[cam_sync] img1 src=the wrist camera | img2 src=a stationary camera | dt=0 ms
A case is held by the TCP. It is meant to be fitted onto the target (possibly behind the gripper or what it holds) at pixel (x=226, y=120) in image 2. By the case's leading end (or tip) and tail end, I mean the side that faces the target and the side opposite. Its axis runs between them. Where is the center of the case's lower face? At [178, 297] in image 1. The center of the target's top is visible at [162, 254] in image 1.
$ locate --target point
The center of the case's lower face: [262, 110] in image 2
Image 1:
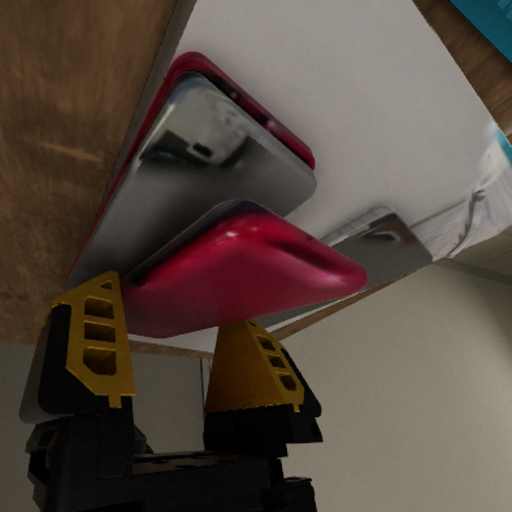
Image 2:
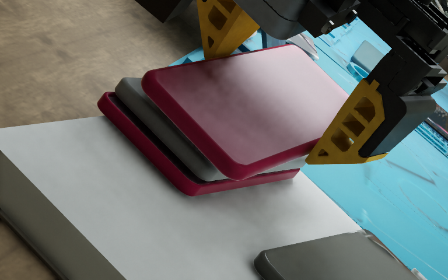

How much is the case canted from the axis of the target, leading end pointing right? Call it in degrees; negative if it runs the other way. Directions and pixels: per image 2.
2.3
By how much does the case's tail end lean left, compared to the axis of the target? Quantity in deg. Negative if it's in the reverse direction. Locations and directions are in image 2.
2.3
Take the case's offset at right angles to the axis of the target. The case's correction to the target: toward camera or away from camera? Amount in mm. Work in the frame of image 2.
Away from camera, 8.8 mm.
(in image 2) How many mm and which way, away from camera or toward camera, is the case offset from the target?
8.8 mm toward the camera.
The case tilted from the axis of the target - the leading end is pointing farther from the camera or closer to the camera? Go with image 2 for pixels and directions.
Farther
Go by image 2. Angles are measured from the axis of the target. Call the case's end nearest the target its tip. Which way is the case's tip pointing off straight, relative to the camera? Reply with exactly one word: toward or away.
away
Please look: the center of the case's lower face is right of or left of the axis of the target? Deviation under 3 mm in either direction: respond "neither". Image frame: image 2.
Right
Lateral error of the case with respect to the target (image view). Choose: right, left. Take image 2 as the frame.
Right
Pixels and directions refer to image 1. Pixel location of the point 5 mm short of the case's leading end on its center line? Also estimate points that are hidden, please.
[178, 306]
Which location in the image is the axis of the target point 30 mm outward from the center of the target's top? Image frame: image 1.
[161, 305]
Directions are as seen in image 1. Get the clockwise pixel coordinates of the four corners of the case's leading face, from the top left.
[77, 312], [236, 184], [371, 268], [162, 329]
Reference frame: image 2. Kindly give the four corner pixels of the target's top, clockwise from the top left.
[120, 74], [236, 81], [314, 157], [214, 170]
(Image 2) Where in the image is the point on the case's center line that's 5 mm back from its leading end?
[267, 103]
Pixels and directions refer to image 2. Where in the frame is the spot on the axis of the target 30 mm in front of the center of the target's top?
[261, 77]
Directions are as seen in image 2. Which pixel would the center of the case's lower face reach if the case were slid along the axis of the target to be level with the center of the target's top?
[239, 137]
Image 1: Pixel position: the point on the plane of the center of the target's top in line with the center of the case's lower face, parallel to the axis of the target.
[178, 267]
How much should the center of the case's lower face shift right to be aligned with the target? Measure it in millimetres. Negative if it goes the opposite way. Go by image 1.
-8.6
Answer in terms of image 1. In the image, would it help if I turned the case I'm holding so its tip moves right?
No
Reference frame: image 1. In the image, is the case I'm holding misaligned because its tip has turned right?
Yes
